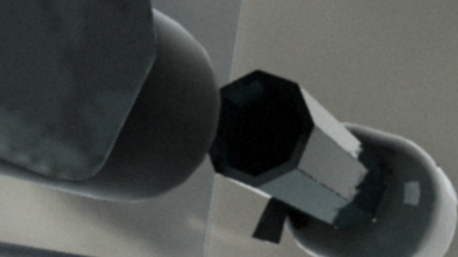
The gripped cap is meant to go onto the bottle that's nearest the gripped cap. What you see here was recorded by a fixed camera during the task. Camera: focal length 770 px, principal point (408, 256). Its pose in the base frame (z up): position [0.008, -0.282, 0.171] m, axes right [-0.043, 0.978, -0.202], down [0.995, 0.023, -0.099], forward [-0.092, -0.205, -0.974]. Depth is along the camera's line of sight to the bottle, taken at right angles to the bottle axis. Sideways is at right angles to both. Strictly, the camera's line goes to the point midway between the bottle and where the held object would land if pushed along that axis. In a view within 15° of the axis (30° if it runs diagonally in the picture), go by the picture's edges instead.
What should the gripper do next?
Swing the gripped cap's tail end 4° toward the top of the picture, pivoting on its leading end. Shift the gripped cap 5.4 mm toward the top of the picture and 3.6 mm toward the viewer. Then push it straight on.
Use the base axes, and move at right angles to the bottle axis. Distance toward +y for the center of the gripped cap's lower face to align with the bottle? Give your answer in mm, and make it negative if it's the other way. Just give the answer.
5.8
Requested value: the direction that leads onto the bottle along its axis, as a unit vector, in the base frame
[0.00, 0.00, -1.00]
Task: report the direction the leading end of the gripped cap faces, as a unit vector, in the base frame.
[-0.05, 0.03, -1.00]
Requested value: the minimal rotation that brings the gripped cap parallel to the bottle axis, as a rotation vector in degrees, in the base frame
[-2, -3, 0]
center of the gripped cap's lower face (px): (135, 109)
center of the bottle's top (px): (256, 128)
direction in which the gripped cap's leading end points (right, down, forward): [0.23, 0.05, 0.97]
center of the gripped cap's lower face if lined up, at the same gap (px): (185, 81)
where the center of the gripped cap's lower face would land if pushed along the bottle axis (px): (214, 150)
